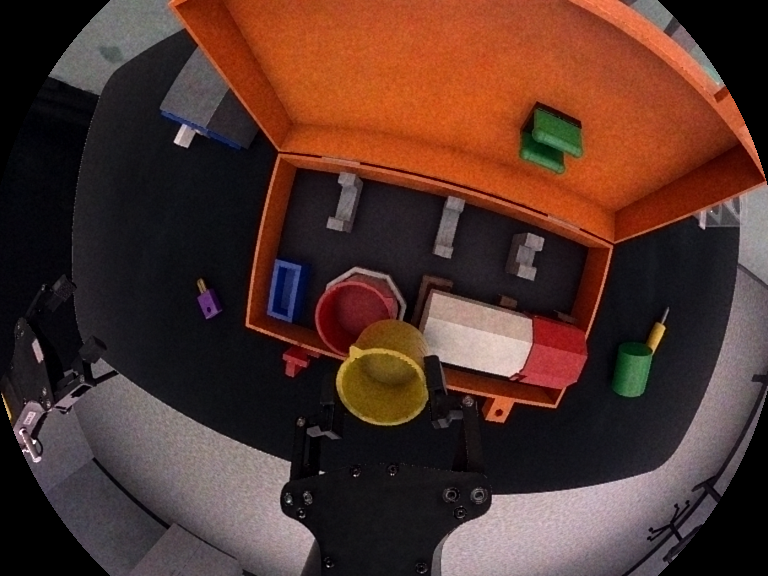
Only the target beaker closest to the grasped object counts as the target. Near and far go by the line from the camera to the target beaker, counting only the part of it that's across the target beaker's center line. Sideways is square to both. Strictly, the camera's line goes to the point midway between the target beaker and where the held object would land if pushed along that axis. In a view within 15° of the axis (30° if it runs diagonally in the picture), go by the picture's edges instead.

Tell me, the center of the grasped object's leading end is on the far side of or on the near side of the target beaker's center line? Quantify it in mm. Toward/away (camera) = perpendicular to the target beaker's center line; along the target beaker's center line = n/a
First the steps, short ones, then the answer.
Leading end at [392, 353], target beaker at [352, 321]
Gap along the axis ≈ 13.7 mm
Pushed straight in, it lands at [393, 346]
Its miss has a component of 3.8 px to the far side
Scale that way ≈ 1.35 px/mm
Offset = 3.8 / 1.35 = 2.8 mm
So: far side, 2.8 mm
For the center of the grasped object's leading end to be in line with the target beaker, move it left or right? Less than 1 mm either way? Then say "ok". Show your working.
Leading end at [392, 353], target beaker at [352, 321]
Gap along the axis ≈ 13.7 mm
Pushed straight in, it lands at [393, 346]
Its miss has a component of 48.4 px right
Scale that way ≈ 1.45 px/mm
Offset = 48.4 / 1.45 = 33.4 mm
So: left
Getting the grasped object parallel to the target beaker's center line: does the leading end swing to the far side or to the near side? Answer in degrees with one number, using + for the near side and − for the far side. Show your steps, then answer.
Leading end at [392, 353]
30 mm back along its center line: [385, 377]
If it were straight, that would be at [386, 374]
The difference has a component of 3.7 px to the far side
At about 1.61 px/mm, that's 3.7 / 1.61 = 2.3 mm
Its rear end leans asin(2.3 / 30) = 4° that way, so its leading end points to the near side
So: -4
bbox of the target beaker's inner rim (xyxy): [318, 284, 389, 355]
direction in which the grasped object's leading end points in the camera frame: [0.15, -0.22, 0.96]
